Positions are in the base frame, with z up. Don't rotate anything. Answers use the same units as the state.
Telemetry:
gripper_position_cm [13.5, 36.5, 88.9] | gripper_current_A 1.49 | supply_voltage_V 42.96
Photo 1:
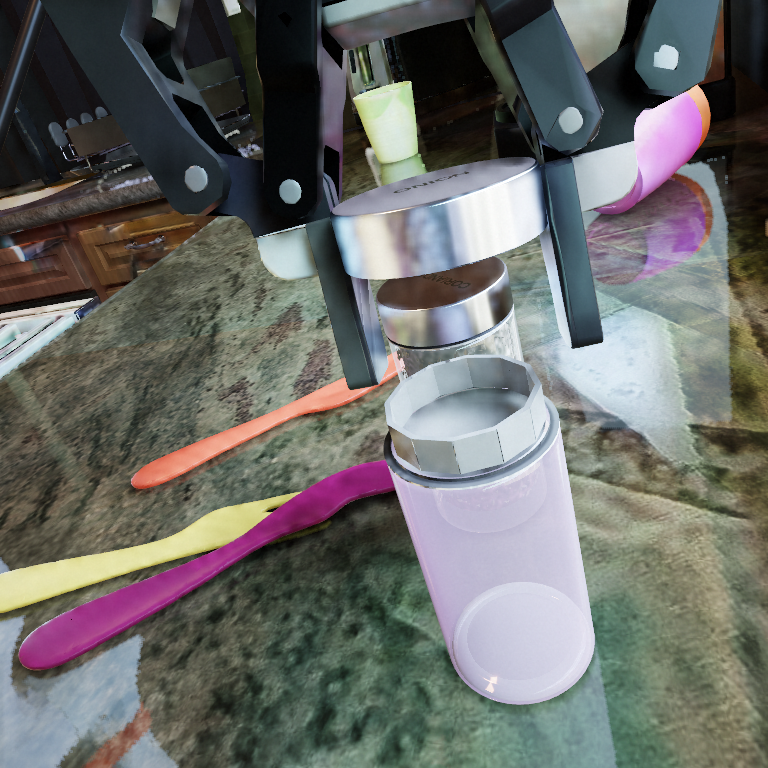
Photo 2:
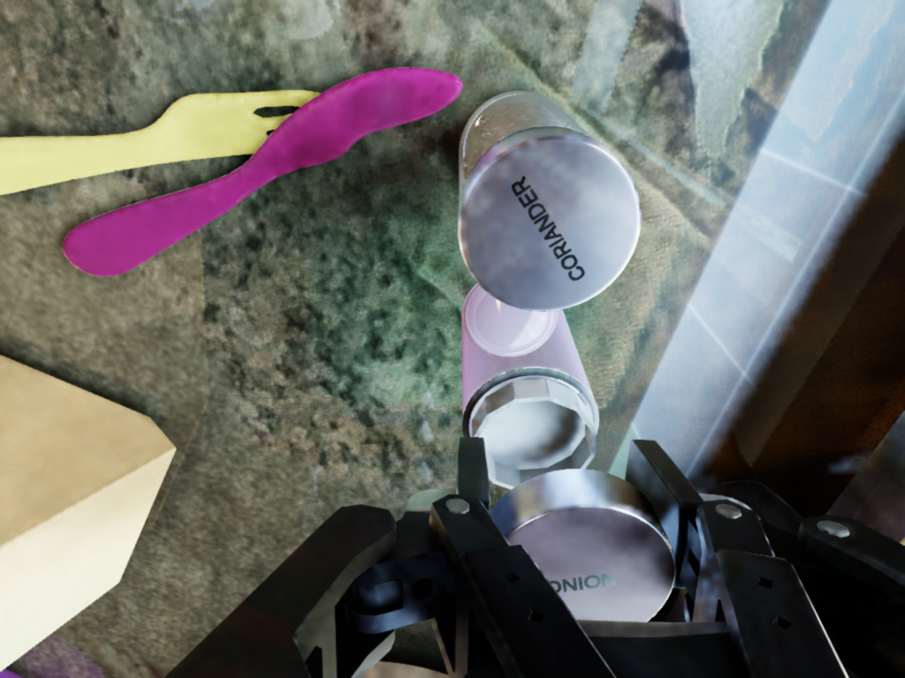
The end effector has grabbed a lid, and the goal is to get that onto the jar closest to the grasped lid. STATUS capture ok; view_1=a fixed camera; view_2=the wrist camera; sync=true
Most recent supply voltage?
42.96 V
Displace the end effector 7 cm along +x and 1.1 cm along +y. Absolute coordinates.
[20.5, 37.6, 88.9]
